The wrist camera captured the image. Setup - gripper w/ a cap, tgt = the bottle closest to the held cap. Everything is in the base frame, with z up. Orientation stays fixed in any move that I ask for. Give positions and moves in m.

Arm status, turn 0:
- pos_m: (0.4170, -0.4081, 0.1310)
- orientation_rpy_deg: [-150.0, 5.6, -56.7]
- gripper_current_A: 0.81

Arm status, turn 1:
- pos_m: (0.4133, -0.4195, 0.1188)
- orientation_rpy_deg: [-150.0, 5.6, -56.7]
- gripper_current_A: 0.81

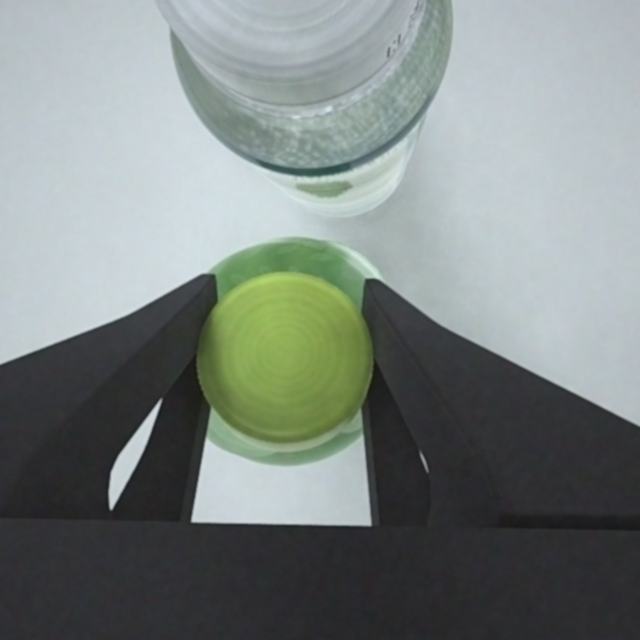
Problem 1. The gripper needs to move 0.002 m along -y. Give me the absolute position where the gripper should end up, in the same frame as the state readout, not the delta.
(0.4133, -0.4215, 0.1188)
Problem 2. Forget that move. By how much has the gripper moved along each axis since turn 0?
(-0.0037, -0.0114, -0.0122)
